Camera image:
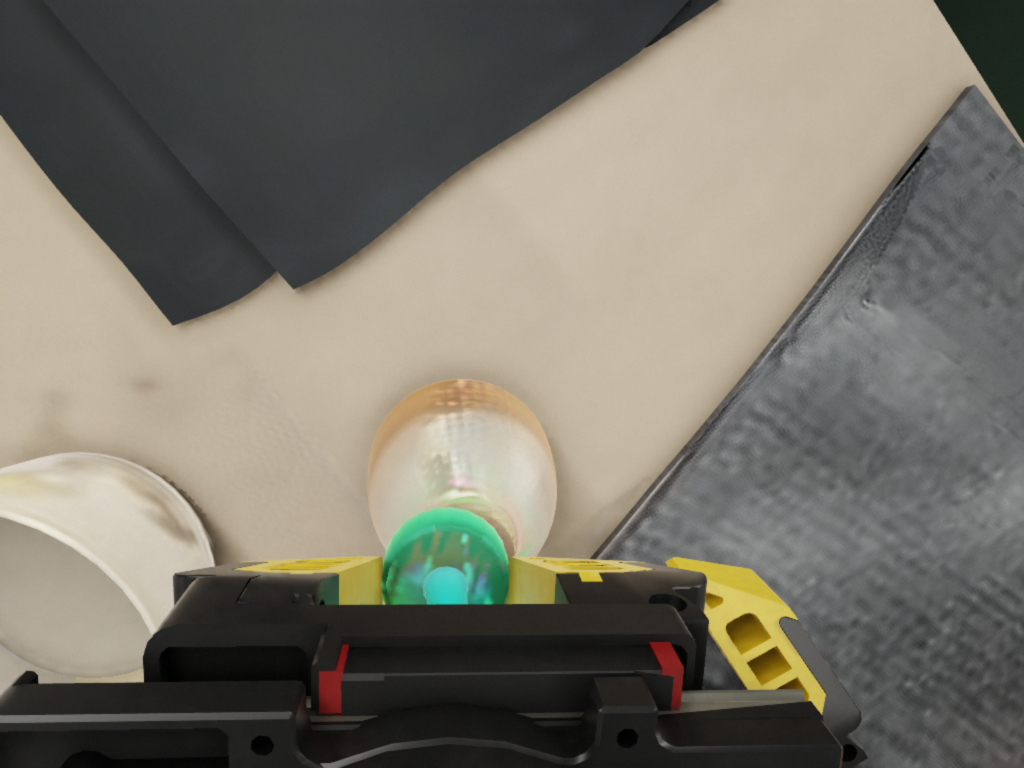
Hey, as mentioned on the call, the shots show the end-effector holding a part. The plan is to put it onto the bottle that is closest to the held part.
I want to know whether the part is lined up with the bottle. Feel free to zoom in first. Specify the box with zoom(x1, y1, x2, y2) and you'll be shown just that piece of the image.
zoom(310, 430, 550, 670)
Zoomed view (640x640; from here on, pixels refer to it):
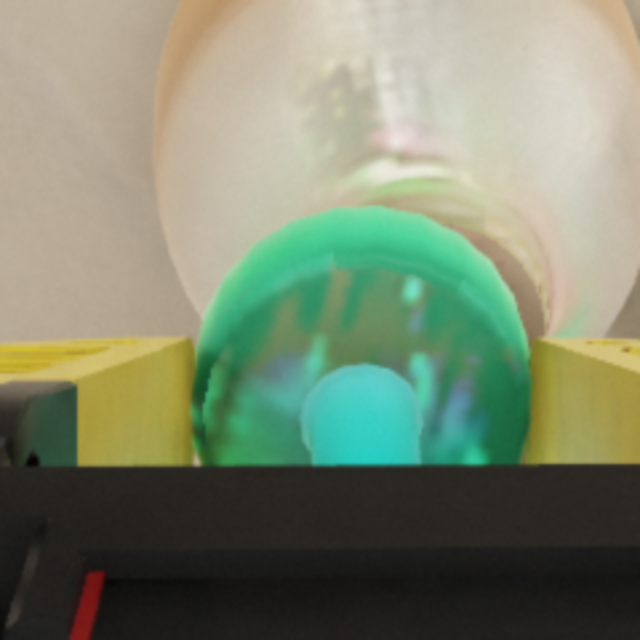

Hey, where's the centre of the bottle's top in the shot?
(428, 334)

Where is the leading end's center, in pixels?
(362, 360)

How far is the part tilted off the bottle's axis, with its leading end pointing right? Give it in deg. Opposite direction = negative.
1

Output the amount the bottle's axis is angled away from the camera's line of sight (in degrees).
24°

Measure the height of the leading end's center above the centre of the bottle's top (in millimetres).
10.7 mm

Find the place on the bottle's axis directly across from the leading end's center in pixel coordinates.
(434, 380)

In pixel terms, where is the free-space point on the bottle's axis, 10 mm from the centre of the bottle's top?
(433, 376)

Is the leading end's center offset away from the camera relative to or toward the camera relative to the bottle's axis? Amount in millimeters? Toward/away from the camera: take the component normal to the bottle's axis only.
toward, 2.9 mm

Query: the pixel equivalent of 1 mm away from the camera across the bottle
9.1

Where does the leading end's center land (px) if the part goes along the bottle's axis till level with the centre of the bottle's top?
(359, 315)

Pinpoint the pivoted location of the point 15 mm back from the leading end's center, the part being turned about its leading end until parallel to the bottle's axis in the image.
(365, 431)
